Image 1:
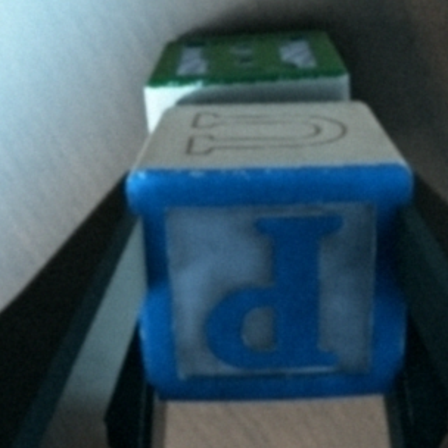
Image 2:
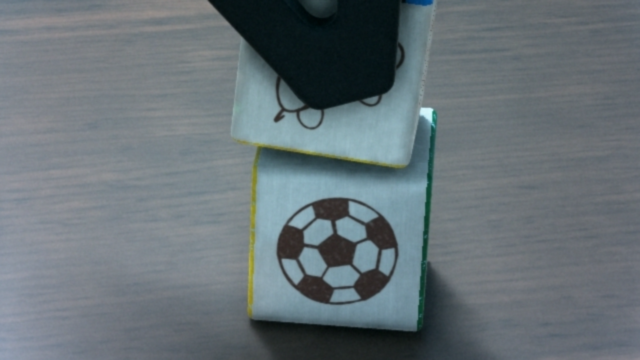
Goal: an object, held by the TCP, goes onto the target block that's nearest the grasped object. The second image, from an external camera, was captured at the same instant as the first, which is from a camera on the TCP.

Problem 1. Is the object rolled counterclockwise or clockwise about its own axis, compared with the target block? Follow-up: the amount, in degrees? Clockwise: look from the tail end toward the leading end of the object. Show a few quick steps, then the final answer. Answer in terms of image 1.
Across its leading end, its midline runs from (165, 201) to (367, 196)
Matched to the target block, that would run from (165, 205) to (367, 192)
So it's rolled about 3° clockwise
Answer: 3° clockwise
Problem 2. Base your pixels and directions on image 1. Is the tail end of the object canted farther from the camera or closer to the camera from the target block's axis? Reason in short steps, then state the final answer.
Leading end at (266, 200)
30 mm back along its center line: (272, 296)
If it were straight, that would be at (275, 312)
The difference has a component of 16.3 px closer to the camera
At about 7.25 px/mm, that's 16.3 / 7.25 = 2.2 mm
Its tail end leans asin(2.2 / 30) = 4° that way, so its leading end points farther from the camera
Answer: closer
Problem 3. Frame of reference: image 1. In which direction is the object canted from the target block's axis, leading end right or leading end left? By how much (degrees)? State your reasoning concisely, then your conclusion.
Leading end at (266, 200)
30 mm back along its center line: (272, 296)
If it were straight, that would be at (275, 312)
The difference has a component of 2.2 px left
At about 9.01 px/mm, that's 2.2 / 9.01 = 0.2 mm
Its tail end leans asin(0.2 / 30) = 0° that way
Answer: 0°
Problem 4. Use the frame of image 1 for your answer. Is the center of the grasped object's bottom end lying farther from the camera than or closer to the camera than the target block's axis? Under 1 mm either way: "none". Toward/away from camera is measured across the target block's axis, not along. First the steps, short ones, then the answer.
Image 1: leading end at (266, 200), target block at (252, 173)
Image 2: leading end at (328, 122), target block at (347, 134)
Let g be the gap along the axis, d the offset away from image 1's camera, and s the offset to the right in image 1
s ≈ 1.8 mm
In image 1 it looks 4.1 mm out along the axis: 0.4 g + 0.92 d - 0.02 s = 4.1
In image 2 it looks 1.9 mm out along the axis: 0.91 g + 0.02 d - 0.41 s = 1.9
Solving: g = 2.8 mm, d = 3.3 mm
Answer: farther
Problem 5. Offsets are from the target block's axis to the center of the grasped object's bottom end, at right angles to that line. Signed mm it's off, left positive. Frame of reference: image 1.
-1.8 mm
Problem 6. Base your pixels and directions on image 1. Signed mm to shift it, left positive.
1.8 mm
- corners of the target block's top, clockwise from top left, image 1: (143, 83), (348, 69), (353, 251), (166, 264)
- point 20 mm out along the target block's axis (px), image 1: (255, 235)
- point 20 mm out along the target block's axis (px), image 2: (353, 27)
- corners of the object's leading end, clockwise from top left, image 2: (254, 75), (422, 101), (408, 172), (228, 143)
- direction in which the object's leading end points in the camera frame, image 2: [-0.12, 0.90, 0.43]
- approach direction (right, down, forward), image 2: [-0.04, 0.90, 0.43]
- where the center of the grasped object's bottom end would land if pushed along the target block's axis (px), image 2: (327, 136)
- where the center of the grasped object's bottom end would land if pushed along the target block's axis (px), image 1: (265, 192)
